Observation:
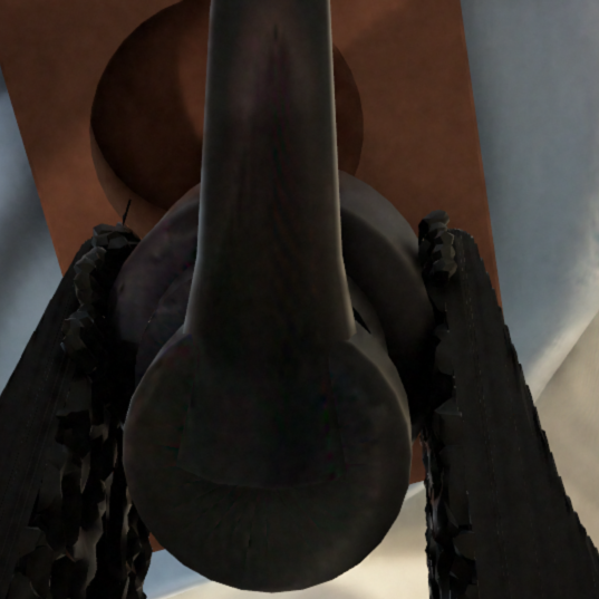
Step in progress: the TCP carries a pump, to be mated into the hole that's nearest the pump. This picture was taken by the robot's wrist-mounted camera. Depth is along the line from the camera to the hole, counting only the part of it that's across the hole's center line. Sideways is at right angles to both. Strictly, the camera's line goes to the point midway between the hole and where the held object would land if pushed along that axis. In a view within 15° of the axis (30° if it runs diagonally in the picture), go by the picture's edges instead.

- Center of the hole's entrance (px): (228, 135)
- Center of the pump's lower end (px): (284, 311)
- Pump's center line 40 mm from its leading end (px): (239, 452)
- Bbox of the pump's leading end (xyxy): [136, 158, 436, 455]
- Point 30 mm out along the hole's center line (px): (265, 207)
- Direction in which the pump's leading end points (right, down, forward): [0.07, -0.25, 0.97]
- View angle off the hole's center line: 15.0°
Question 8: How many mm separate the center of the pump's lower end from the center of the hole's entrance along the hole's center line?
Can't tell exactly from nearly end-on: probably 29 to 45 mm. A side view would settle it.
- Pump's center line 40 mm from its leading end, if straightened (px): (375, 519)
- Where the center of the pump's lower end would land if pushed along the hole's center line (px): (244, 220)
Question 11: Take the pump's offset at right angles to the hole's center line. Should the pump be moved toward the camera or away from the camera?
toward the camera
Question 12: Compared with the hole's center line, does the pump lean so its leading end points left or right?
Right
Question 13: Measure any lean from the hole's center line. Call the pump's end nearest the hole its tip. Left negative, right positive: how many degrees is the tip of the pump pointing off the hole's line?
9.4°
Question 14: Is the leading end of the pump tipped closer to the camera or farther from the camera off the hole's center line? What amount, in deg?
Farther, 12.7°
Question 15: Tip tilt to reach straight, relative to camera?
12.7° toward the camera.
